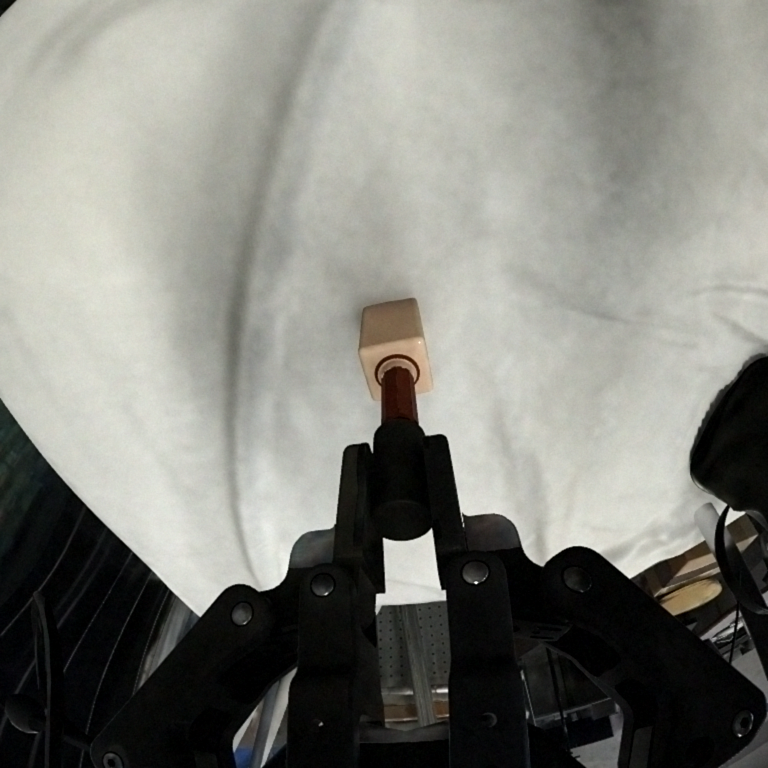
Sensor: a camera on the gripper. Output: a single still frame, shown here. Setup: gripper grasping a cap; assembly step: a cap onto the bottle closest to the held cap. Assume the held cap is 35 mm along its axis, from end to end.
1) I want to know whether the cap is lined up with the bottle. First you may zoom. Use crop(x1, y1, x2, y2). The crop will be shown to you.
crop(310, 370, 490, 550)
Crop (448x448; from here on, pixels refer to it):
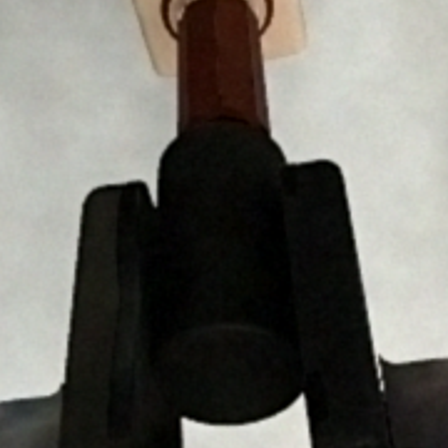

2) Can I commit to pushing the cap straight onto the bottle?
Not yet. Swing the cap's tail end 5° farther from the camera, pivoting on its leading end. Then push it straight on.
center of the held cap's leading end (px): (222, 172)
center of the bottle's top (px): (224, 142)
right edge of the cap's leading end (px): (288, 169)
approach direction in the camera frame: [0.00, -0.58, 0.82]
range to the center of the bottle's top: 13.1 cm
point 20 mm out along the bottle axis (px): (230, 253)
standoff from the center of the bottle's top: 6.4 mm
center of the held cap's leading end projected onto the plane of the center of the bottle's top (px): (221, 139)
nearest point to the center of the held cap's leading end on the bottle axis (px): (226, 175)
